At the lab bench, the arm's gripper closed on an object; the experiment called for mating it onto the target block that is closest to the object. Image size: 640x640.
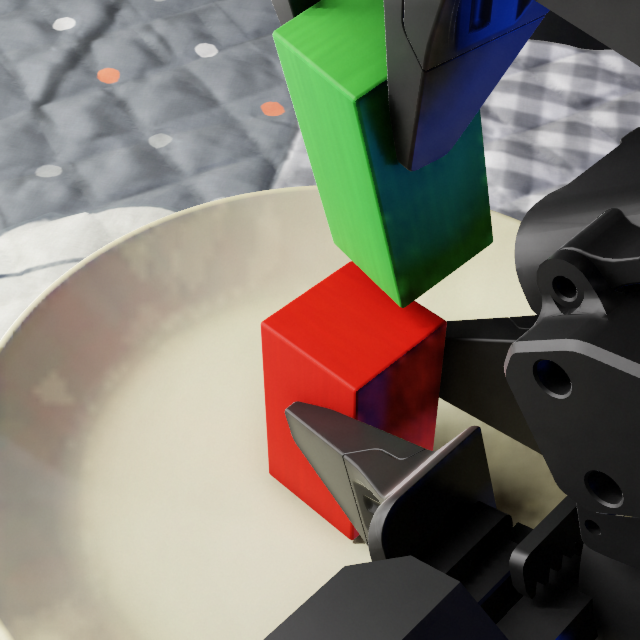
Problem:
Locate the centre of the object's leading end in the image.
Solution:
(412, 243)

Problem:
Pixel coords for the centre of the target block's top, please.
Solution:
(353, 320)

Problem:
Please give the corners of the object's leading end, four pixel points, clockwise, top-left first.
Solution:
(332, 243), (421, 180), (495, 242), (402, 311)

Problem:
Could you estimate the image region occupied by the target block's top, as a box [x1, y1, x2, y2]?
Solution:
[257, 257, 449, 392]

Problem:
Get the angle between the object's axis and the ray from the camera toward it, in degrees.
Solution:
38°

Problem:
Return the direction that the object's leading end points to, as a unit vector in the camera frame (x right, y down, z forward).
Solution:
[0.19, 0.55, 0.81]

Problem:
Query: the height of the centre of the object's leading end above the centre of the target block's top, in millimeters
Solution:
10.7 mm

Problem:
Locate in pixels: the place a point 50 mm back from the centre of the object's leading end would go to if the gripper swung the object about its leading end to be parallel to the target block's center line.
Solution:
(428, 61)

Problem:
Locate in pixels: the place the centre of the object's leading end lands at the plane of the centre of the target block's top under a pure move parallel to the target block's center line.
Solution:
(409, 275)

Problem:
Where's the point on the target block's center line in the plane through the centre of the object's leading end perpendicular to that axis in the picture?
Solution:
(355, 287)

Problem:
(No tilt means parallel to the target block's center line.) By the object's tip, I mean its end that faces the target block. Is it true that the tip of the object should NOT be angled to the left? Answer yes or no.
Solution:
no

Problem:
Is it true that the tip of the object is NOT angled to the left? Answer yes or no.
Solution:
yes

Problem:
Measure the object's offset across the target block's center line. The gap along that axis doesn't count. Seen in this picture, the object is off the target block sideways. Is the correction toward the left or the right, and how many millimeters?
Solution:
Toward the left, 12.7 mm

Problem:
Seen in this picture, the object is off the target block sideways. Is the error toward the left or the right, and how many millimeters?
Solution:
Toward the right, 12.7 mm

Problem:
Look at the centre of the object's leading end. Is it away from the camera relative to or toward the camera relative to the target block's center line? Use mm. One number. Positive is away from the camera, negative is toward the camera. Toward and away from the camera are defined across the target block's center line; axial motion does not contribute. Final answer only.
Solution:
17.1

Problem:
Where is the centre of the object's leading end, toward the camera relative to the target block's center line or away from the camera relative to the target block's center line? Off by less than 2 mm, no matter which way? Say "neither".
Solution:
Away

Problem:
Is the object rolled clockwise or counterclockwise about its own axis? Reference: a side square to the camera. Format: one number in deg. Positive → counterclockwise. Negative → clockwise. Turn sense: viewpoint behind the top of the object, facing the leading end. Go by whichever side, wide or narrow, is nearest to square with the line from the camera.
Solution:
30

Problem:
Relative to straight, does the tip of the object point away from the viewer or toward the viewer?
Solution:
away

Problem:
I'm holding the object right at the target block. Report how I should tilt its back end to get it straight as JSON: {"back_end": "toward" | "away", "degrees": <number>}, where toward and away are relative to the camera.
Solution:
{"back_end": "away", "degrees": 12}

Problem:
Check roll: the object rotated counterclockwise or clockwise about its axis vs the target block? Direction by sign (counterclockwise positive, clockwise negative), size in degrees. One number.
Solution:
-10

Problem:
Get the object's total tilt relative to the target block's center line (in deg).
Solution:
16°
